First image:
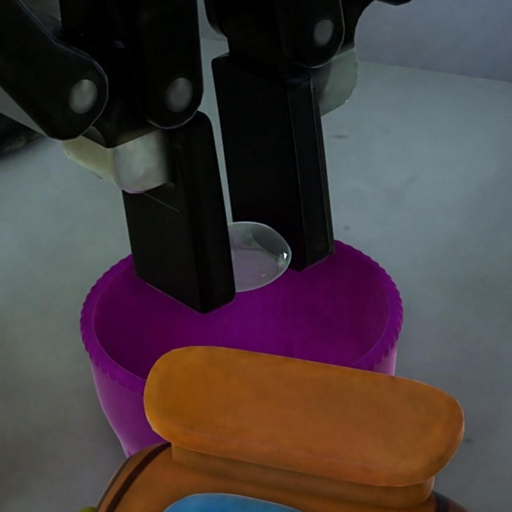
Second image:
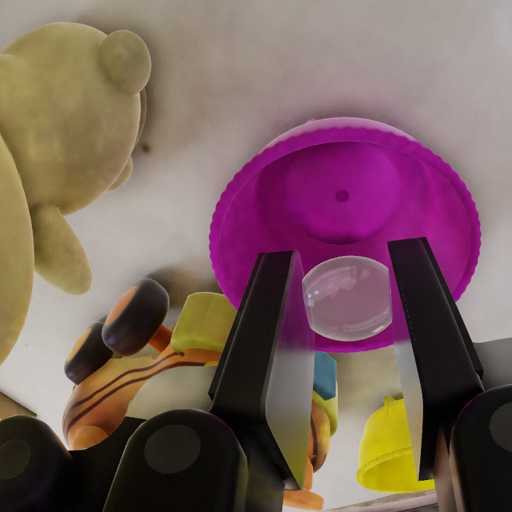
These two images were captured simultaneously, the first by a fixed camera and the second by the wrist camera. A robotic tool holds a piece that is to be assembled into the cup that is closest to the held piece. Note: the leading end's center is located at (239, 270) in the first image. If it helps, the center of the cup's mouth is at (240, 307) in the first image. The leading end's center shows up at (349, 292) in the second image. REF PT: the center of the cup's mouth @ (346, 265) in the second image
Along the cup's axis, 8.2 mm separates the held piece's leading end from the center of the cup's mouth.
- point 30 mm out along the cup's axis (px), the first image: (232, 166)
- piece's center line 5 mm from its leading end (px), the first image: (236, 246)
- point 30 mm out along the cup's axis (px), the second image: (355, 382)
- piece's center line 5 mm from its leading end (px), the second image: (349, 308)
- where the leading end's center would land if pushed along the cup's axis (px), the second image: (347, 266)
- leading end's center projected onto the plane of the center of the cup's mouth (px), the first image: (241, 307)
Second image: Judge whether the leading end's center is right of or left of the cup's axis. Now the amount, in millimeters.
0.0 mm
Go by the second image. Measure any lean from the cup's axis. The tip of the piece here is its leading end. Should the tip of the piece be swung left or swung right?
It should be swung left.
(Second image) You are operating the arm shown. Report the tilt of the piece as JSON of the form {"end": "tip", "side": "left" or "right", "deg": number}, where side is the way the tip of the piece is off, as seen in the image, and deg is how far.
{"end": "tip", "side": "right", "deg": 2}
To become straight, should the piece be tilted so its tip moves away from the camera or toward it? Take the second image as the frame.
It should be tilted so its tip moves toward the camera.
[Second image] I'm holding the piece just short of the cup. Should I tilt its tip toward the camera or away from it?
Toward the camera.
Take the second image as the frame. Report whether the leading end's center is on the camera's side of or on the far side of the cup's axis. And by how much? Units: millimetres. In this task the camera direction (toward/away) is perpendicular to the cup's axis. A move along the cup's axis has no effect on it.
0.4 mm to the far side
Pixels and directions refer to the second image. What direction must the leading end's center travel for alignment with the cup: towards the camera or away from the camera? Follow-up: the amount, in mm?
0.4 mm towards
